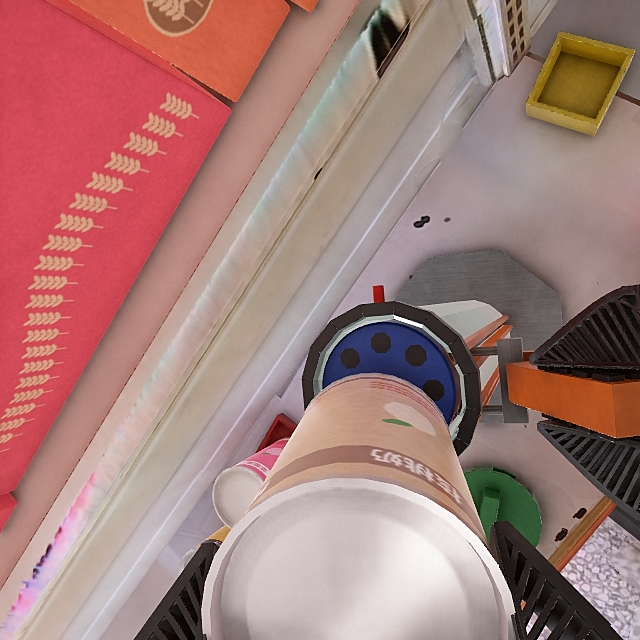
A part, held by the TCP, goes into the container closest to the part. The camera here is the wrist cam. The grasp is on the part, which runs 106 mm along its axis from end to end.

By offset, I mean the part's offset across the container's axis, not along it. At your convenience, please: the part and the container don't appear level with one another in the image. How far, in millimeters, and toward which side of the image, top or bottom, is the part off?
Toward the bottom, 18.5 mm

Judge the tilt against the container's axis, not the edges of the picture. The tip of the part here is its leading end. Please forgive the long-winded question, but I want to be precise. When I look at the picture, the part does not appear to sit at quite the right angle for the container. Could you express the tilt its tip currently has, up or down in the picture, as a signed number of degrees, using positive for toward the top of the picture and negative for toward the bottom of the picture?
+2°

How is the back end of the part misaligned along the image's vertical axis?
Tilted down

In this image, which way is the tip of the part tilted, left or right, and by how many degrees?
Left, 15 degrees
